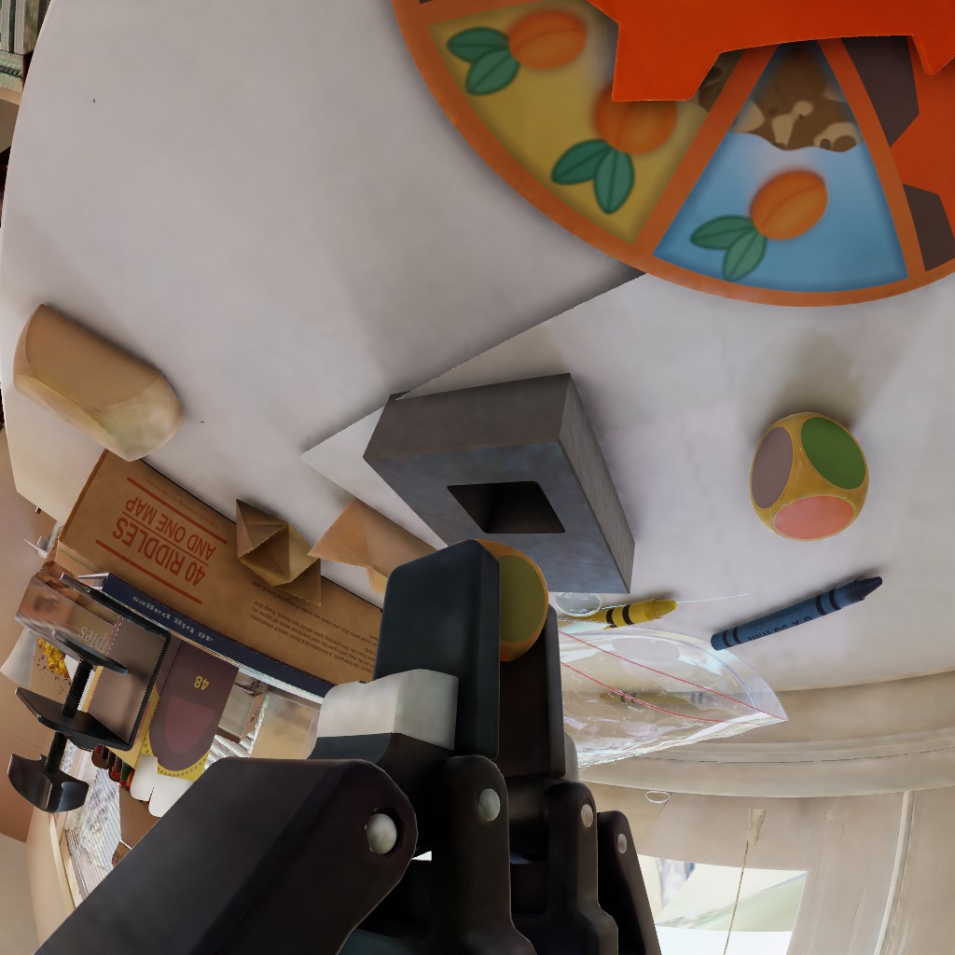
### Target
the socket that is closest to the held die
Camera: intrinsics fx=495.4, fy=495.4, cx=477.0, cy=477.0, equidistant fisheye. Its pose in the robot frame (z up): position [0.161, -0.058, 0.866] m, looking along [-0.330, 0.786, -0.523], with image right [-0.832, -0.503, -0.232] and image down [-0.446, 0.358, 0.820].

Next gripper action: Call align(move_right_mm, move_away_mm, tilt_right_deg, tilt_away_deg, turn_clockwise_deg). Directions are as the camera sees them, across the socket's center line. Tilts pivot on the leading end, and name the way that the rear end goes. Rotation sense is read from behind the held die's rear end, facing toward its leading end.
align(0.1, -0.1, 4, 0, 26)
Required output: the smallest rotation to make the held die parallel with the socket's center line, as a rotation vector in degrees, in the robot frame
[2, -3, 0]
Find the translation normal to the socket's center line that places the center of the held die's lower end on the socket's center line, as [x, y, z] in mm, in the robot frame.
[0.0, -0.1, 0.0]
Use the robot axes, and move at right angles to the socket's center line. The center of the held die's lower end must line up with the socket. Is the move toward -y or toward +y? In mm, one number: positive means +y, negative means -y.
-0.1
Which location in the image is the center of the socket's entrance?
(507, 510)
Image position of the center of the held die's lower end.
(495, 560)
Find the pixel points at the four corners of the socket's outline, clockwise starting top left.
(444, 485), (536, 480), (567, 533), (485, 533)
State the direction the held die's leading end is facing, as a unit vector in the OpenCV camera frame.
[0.29, -0.81, 0.52]
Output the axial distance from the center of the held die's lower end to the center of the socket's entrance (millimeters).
12.3 mm
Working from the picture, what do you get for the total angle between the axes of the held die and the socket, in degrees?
4°
